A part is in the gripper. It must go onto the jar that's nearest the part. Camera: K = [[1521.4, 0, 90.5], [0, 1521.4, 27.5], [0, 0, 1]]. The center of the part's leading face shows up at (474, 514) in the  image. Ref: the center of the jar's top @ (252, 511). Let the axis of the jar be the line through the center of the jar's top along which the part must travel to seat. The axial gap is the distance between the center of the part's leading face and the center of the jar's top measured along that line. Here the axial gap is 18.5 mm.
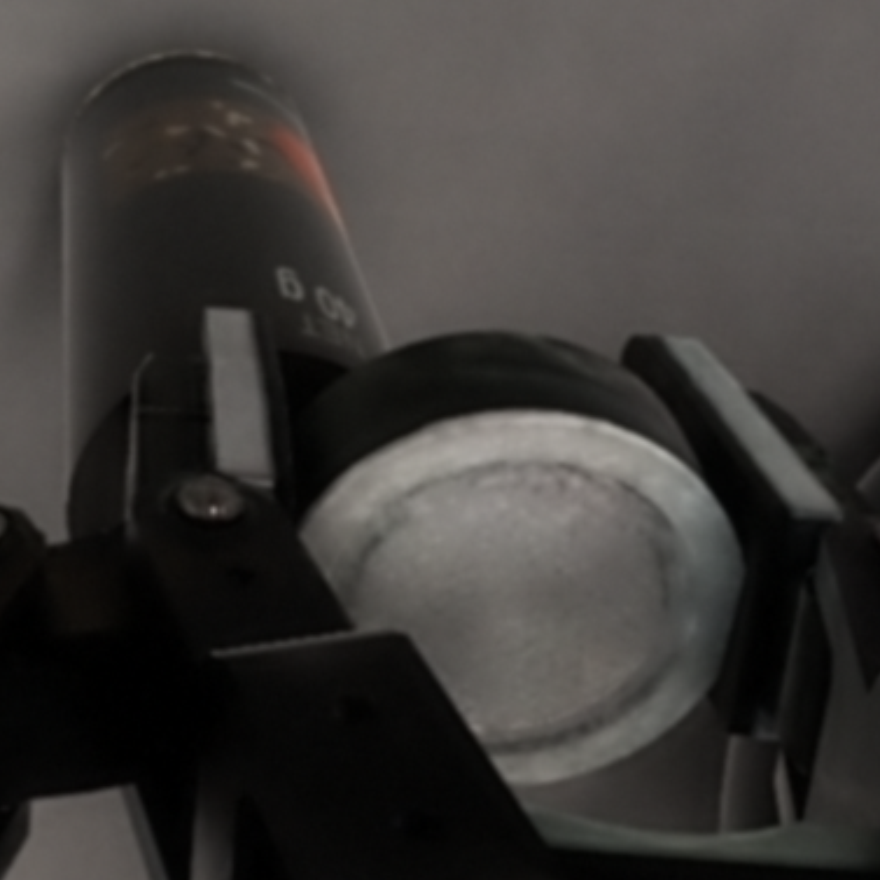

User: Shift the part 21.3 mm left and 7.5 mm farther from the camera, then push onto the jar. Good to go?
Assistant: Not yet. Tilt the part's tail end 3° right, pivoting on its leading end. Then make that move, and guide it straight on.
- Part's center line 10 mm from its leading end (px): (499, 590)
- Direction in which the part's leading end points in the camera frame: [0.02, -0.37, 0.93]
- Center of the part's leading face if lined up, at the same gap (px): (275, 632)
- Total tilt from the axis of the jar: 3°
